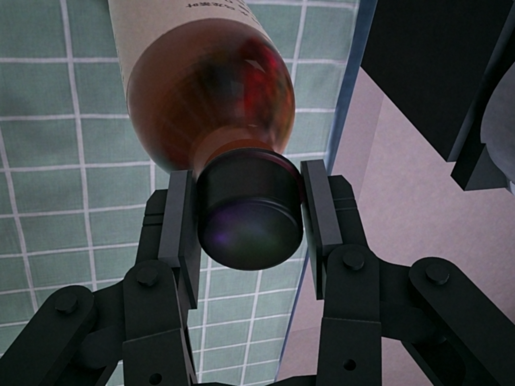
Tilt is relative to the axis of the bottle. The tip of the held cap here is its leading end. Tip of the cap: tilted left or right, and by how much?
Right by 14°

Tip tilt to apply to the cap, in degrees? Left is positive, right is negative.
+14°

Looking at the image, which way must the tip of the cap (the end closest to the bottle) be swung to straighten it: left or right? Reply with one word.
left

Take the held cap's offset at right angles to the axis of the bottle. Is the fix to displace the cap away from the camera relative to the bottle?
Yes

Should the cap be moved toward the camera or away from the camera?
away from the camera
